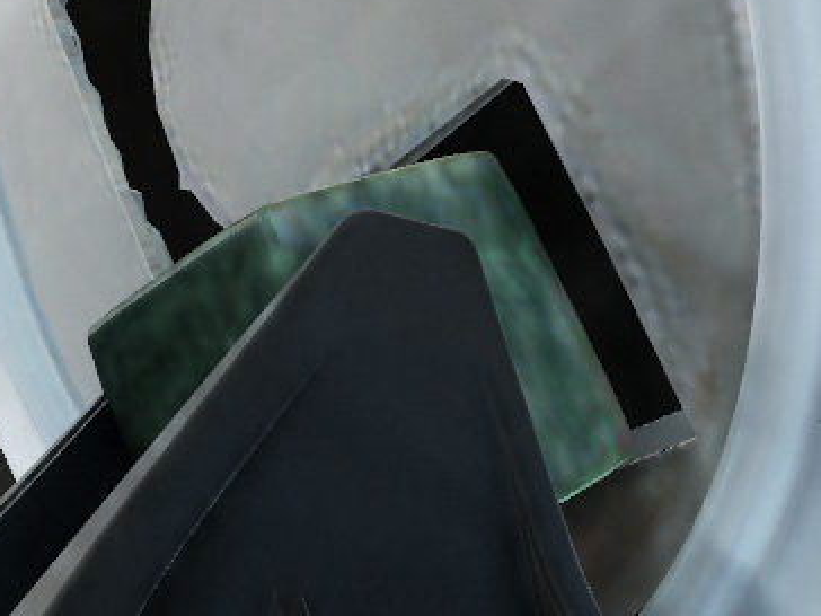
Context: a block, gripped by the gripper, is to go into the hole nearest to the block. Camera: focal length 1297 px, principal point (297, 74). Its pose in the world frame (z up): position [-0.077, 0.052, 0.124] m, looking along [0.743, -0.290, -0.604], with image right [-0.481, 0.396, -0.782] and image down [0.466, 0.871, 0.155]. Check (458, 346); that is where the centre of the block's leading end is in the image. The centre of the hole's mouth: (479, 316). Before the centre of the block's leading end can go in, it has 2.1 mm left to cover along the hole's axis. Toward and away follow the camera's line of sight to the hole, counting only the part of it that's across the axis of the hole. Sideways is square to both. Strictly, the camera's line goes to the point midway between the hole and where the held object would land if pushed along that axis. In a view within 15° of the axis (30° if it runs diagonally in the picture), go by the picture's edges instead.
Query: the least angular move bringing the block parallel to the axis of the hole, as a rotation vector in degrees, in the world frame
[1, 7, 0]
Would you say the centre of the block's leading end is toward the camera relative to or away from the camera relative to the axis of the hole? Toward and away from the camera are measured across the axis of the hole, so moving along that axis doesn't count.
away
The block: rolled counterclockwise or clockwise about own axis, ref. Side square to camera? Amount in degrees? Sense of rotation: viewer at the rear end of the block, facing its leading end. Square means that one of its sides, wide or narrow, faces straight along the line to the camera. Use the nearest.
counterclockwise, 2.6°
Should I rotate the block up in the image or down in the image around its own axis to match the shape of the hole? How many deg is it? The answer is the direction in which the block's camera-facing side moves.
up, 1.2°
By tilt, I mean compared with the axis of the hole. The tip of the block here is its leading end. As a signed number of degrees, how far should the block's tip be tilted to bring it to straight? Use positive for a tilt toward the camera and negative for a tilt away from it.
+7.2°
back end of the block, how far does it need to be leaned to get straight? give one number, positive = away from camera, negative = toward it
+7.2°
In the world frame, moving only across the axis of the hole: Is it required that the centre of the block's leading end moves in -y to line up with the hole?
yes
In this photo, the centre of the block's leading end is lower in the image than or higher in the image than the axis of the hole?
lower
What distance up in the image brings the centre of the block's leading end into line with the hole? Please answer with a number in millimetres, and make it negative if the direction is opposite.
1.9
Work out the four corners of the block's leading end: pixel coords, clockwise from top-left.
(304, 261), (498, 140), (651, 451), (422, 532)
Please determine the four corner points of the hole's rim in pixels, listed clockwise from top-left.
(312, 225), (515, 67), (705, 439), (447, 532)
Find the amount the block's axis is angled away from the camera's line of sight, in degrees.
42.3°
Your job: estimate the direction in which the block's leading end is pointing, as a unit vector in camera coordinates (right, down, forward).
[0.71, -0.11, 0.70]
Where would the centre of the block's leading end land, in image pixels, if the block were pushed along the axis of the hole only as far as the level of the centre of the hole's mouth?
(473, 340)
